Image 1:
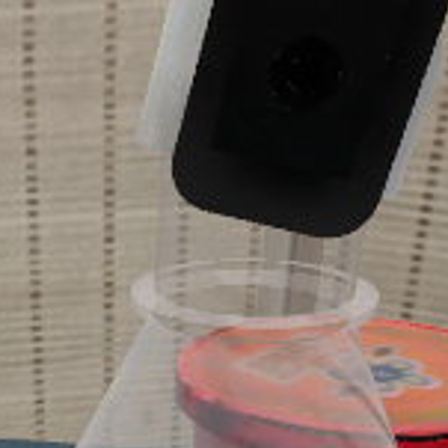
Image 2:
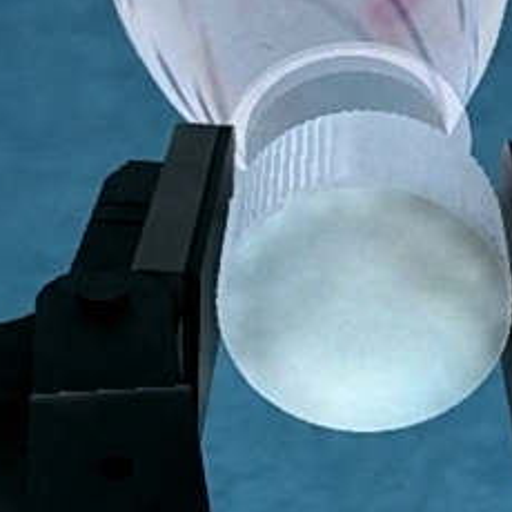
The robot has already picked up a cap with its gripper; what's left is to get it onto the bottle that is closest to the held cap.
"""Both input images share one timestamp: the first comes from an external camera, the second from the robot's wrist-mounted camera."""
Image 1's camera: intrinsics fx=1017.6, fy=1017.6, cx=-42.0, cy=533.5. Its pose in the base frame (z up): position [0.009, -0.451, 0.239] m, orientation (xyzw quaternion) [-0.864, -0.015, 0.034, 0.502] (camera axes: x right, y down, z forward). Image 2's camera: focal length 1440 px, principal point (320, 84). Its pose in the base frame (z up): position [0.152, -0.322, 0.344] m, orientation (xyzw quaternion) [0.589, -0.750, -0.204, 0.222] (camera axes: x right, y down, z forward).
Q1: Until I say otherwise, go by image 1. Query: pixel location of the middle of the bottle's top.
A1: (252, 286)
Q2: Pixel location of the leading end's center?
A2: (262, 167)
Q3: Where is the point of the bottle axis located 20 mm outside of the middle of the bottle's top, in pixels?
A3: (268, 127)
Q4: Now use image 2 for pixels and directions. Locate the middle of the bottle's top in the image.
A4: (347, 155)
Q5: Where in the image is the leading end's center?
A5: (364, 234)
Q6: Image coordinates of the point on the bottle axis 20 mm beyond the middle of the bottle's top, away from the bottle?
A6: (365, 259)
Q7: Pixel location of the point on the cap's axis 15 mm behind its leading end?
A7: (364, 301)
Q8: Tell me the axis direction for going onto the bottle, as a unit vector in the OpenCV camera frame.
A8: [-0.09, -0.57, 0.82]
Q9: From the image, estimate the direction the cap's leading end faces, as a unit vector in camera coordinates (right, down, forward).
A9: [0.02, -0.40, 0.92]
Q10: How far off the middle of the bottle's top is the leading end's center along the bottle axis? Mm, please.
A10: 15.3 mm
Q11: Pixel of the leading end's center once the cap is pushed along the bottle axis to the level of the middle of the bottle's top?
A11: (349, 156)
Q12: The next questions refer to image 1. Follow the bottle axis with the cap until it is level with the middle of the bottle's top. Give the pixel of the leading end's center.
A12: (250, 287)
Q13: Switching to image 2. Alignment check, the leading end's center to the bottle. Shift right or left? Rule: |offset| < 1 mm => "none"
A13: none
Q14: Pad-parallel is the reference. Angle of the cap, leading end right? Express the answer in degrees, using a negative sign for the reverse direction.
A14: 0
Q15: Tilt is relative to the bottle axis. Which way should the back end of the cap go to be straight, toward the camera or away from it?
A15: Away from the camera, by 12°.
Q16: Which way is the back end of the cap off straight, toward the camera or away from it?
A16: Toward the camera, by 12°.
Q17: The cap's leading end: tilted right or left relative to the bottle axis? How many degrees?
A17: Right, 5°
